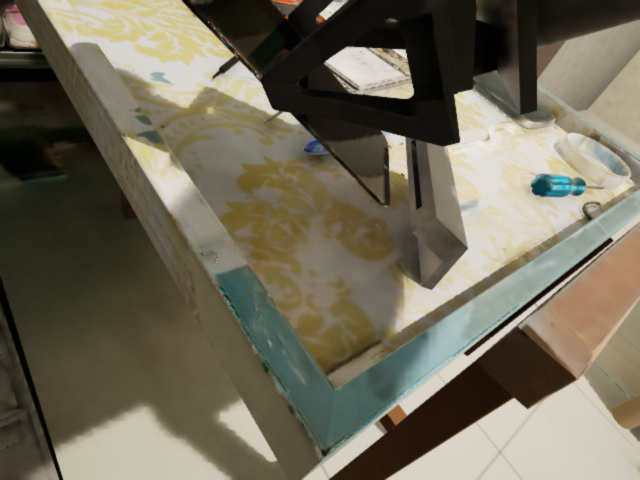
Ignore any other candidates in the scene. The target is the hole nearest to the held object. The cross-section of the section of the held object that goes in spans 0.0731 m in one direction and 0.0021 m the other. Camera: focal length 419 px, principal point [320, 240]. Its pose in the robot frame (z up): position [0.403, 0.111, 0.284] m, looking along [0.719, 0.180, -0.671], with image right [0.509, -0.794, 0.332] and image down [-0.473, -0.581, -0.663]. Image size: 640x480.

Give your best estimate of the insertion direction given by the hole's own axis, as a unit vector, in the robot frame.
[0.39, -0.82, -0.42]

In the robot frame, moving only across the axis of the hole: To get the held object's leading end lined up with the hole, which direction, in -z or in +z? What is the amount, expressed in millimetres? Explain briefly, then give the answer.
Move right ≈ 12.3 mm, along [0.50, -0.20, 0.85]
Move away from the camera ≈ 12.6 mm, along [0.77, 0.54, -0.33]
z: 12.3 × 0.85 + 12.6 × -0.33 = 6.3 mm
Answer: +z, 6.3 mm

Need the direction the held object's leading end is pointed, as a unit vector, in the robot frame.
[0.40, -0.78, -0.48]

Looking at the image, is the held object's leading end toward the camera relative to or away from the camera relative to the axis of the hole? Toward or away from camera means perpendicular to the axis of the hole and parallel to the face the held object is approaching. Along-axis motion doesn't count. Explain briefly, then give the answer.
Leading end at [388, 173], hole at [415, 170]
Gap along the axis ≈ 18.0 mm
Pushed straight in, it lands at [407, 192]
Its miss has a component of 9.8 px toward the camera
Scale that way ≈ 0.78 px/mm
Offset = 9.8 / 0.78 = 12.6 mm
Answer: toward

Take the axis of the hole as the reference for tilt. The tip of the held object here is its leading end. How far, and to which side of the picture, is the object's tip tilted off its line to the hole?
3° to the left

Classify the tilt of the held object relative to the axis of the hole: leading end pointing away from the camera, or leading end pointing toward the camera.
away

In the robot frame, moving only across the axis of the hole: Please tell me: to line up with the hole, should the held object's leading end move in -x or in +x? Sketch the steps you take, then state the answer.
Move right ≈ 12.3 mm, along [0.50, -0.20, 0.85]
Move away from the camera ≈ 12.6 mm, along [0.77, 0.54, -0.33]
x: 12.3 × 0.5 + 12.6 × 0.77 = 15.9 mm
Answer: +x

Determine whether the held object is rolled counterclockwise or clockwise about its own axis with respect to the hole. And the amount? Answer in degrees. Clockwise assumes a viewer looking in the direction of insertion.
0°

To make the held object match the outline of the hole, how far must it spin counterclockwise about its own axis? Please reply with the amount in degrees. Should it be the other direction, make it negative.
0

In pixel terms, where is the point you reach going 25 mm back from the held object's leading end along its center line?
[362, 143]

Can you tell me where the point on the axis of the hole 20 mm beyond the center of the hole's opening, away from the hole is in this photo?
[395, 149]

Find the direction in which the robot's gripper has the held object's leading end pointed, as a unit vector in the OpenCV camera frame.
[0.66, 0.58, 0.47]

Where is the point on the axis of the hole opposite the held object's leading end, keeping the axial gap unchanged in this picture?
[397, 151]
